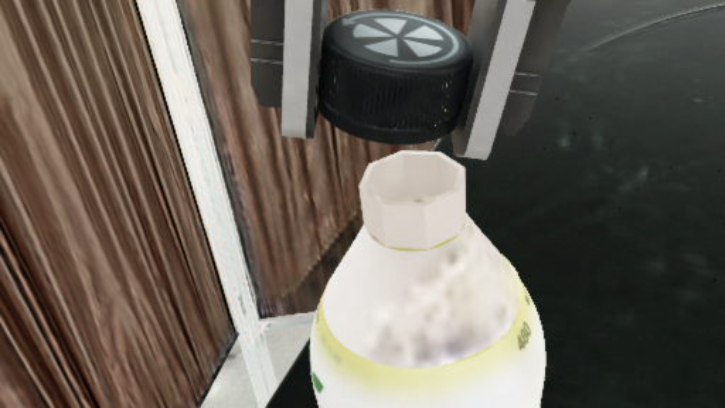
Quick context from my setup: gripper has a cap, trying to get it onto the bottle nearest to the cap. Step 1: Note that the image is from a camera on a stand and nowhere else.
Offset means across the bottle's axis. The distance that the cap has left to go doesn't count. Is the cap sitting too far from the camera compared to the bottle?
No
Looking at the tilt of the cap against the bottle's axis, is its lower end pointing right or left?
left
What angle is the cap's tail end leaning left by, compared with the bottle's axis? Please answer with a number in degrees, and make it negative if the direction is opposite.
-13
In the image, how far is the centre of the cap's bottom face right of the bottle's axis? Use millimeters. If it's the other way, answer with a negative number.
-4.0
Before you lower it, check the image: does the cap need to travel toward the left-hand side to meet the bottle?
No
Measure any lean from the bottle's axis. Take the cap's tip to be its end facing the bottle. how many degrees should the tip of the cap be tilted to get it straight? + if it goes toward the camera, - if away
+3°
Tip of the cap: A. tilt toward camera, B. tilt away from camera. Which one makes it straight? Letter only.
A
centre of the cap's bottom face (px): (388, 106)
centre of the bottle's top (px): (412, 176)
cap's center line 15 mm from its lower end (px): (397, 41)
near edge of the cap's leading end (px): (390, 144)
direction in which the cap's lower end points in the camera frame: [-0.10, 0.79, 0.60]
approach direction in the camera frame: [0.11, 0.82, 0.56]
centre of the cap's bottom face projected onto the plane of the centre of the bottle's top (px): (396, 186)
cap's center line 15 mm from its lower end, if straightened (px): (381, 40)
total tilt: 13 deg
